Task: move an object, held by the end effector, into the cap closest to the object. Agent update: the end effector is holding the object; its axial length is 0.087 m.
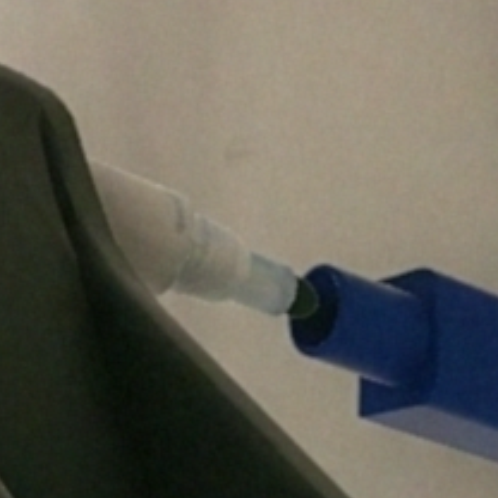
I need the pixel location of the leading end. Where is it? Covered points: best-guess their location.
(314, 304)

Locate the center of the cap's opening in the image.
(314, 309)

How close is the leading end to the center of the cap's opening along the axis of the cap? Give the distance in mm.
5.9 mm

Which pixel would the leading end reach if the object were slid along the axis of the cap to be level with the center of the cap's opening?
(366, 322)

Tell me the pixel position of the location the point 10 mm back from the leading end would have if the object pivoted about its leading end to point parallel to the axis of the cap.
(224, 271)

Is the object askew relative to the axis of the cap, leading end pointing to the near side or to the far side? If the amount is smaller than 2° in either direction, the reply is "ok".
near side

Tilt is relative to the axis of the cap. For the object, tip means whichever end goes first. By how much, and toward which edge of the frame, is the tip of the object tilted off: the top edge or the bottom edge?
1.7° toward the bottom edge

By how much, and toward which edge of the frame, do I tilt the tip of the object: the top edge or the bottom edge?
1.7° toward the top edge

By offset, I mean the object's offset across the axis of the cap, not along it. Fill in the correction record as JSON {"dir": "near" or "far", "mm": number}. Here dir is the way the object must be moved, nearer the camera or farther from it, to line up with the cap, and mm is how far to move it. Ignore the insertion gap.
{"dir": "far", "mm": 8.1}

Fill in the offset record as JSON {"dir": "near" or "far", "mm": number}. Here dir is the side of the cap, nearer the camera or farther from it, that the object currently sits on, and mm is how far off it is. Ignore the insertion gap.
{"dir": "near", "mm": 8.1}
